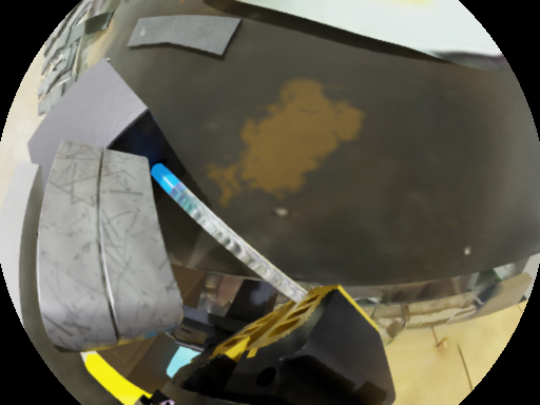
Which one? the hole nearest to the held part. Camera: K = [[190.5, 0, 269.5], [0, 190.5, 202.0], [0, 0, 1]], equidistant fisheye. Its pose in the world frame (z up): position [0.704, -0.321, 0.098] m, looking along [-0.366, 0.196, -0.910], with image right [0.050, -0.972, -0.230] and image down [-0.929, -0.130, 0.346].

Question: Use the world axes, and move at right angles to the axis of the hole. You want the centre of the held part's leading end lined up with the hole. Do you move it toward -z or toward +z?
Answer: -z

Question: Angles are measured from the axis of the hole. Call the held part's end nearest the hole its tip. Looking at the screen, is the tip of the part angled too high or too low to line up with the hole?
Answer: Too low

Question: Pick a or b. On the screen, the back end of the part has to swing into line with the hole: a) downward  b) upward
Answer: a

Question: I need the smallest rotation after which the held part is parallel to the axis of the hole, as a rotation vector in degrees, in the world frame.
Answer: [-3, 3, 0]

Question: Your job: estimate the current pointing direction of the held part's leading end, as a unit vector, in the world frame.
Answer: [0.65, 0.76, 0.07]

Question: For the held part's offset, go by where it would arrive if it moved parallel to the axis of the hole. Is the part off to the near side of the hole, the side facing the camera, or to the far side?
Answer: near

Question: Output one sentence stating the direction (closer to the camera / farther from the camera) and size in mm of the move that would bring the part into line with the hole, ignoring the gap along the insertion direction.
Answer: Move it 7.0 mm farther from the camera.

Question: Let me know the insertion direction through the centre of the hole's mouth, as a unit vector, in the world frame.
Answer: [0.65, 0.76, 0.00]

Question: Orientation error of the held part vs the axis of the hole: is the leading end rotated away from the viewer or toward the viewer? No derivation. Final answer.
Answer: Toward

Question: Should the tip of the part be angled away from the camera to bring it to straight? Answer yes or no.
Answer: yes
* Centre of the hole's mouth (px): [157, 168]
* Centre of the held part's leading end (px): [155, 167]
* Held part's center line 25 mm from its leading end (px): [190, 203]
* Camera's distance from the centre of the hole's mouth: 10.4 cm
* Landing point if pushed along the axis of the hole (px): [152, 164]
